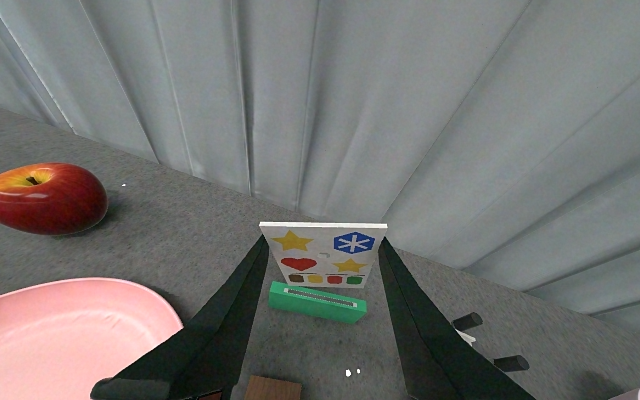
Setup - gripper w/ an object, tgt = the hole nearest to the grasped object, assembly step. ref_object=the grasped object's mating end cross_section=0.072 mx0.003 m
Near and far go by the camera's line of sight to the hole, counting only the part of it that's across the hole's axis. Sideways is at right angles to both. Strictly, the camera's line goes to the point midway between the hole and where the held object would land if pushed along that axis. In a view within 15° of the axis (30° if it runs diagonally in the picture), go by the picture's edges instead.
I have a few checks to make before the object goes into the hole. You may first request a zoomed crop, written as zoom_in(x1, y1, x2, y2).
zoom_in(250, 130, 440, 320)
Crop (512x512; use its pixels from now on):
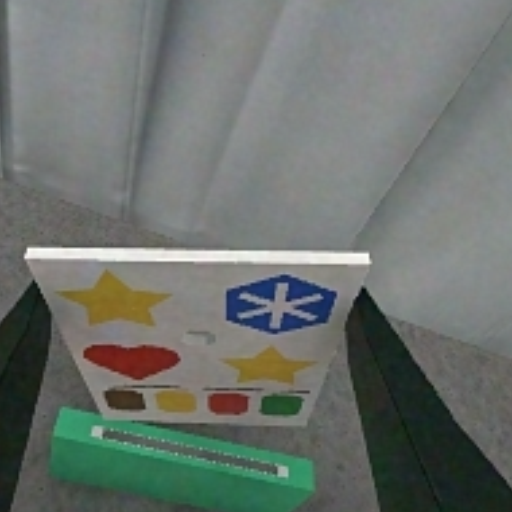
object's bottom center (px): (203, 419)
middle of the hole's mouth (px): (191, 451)
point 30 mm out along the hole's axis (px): (208, 421)
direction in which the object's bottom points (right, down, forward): [0.04, 0.66, 0.75]
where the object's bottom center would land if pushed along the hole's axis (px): (184, 452)
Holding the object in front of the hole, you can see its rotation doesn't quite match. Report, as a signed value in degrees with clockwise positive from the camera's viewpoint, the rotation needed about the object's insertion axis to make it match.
+4.7 degrees
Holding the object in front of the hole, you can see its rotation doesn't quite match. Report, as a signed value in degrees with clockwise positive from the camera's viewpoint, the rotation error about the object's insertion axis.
-4.7 degrees
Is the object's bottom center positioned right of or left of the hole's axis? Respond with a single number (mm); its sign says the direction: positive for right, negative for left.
-2.1
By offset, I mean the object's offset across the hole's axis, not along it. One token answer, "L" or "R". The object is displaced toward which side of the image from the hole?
L
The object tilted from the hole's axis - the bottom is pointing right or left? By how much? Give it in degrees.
9.8° right
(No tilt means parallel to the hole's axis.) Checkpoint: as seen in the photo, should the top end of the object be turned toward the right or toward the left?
right
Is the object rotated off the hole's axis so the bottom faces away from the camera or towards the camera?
away
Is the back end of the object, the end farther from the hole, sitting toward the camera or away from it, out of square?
Toward the camera
